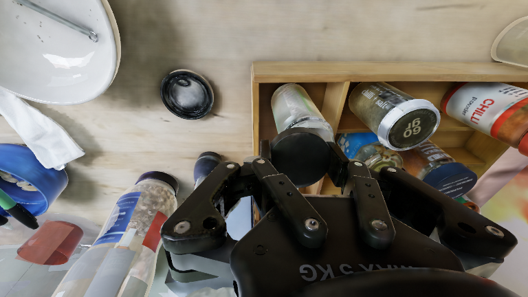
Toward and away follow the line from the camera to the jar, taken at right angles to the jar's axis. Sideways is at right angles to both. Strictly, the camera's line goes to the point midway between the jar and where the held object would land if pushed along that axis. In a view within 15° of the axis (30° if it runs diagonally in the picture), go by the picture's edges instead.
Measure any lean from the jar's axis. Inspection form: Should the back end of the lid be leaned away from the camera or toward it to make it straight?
The back end should be leaned 12° away from the camera.
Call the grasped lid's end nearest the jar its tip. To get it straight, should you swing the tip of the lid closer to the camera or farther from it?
closer
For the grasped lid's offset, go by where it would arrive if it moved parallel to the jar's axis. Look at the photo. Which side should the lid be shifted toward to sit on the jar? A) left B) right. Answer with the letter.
B
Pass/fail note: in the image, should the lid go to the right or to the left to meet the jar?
To the right
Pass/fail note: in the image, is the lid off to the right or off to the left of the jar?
Off to the left
